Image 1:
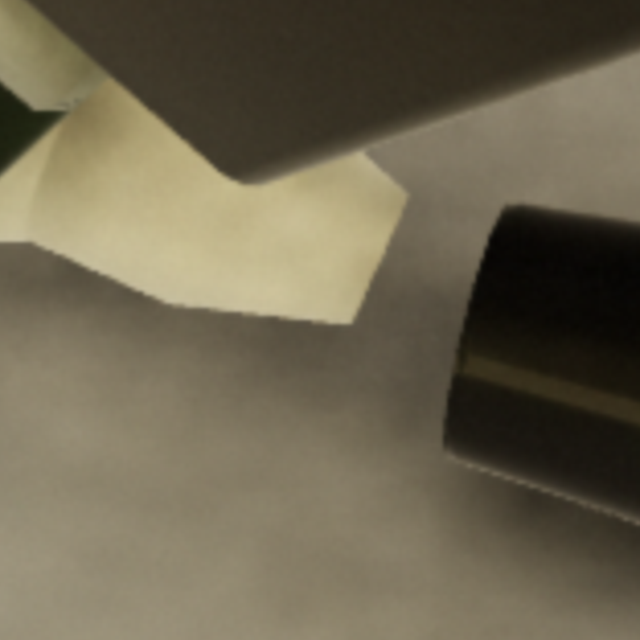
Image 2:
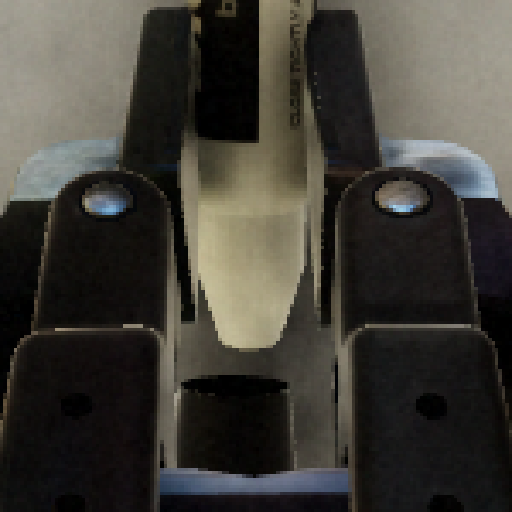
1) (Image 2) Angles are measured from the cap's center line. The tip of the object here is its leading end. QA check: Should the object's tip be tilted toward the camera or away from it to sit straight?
The tip should be tilted 14° toward the camera.
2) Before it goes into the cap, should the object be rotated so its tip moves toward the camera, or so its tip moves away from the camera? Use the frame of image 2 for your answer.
It should be rotated so its tip moves toward the camera.
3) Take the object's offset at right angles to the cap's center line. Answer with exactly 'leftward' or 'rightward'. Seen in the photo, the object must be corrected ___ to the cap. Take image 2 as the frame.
leftward
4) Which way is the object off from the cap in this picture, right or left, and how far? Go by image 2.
Right, 1.9 mm
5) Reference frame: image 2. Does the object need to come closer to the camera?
No.
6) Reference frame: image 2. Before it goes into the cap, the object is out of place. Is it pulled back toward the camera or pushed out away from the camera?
Pulled back
